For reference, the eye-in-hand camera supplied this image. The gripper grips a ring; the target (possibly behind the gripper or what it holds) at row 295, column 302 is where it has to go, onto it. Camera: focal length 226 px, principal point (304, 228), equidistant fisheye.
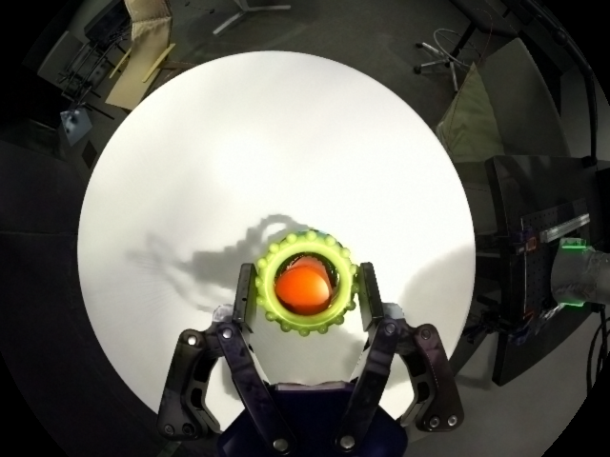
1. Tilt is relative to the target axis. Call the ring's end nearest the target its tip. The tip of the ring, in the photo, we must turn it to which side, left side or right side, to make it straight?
right
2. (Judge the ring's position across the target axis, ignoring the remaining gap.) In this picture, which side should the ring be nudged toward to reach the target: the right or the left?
It should be nudged toward the left.
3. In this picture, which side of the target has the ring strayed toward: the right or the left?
It has strayed toward the right.
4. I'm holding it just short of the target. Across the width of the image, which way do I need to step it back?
To the left.
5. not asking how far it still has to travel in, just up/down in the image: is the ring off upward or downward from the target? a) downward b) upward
b
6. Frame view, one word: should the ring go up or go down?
down
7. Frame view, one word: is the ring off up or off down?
up
